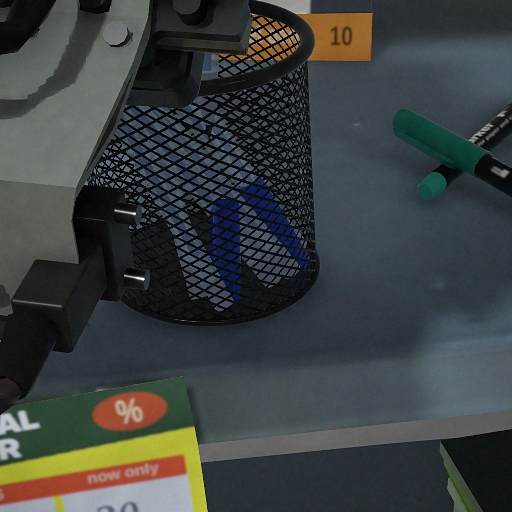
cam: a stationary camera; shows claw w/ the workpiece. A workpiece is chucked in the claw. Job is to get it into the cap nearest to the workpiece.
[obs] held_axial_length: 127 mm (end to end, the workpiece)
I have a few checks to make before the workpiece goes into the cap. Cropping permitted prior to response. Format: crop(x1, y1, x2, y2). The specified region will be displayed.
crop(120, 90, 280, 250)
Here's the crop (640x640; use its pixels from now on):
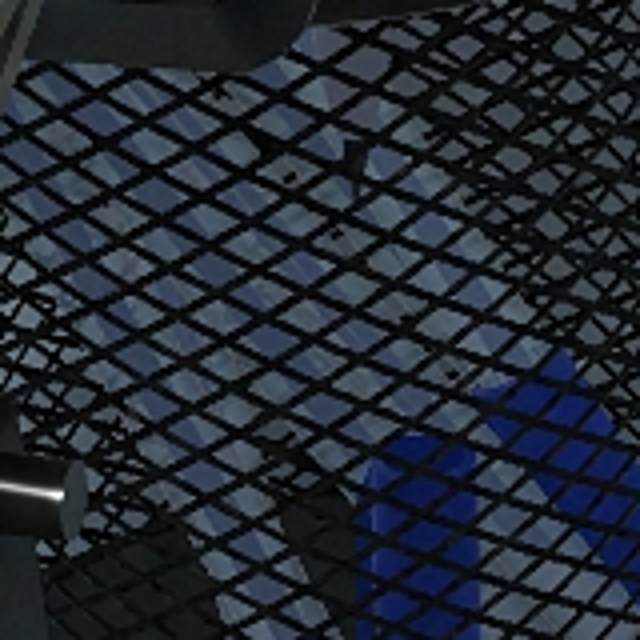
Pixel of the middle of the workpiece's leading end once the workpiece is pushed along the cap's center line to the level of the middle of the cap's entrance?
[369, 471]
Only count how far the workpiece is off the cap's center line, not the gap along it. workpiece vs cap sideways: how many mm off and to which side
4.8 mm, left
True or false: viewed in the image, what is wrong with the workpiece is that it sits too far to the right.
False
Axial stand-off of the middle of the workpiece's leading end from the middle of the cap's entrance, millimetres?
26.3 mm
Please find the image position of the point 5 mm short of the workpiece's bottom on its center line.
[355, 143]
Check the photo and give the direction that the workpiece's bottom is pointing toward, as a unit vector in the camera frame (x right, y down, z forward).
[0.00, 0.87, 0.49]
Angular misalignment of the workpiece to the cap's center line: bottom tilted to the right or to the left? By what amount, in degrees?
Left, 1 degree
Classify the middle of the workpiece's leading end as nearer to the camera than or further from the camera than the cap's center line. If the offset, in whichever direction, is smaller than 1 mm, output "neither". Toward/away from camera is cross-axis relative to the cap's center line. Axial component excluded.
Nearer
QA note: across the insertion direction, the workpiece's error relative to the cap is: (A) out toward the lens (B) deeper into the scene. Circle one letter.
A
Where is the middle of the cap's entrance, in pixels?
[423, 456]
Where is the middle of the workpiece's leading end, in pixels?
[356, 198]
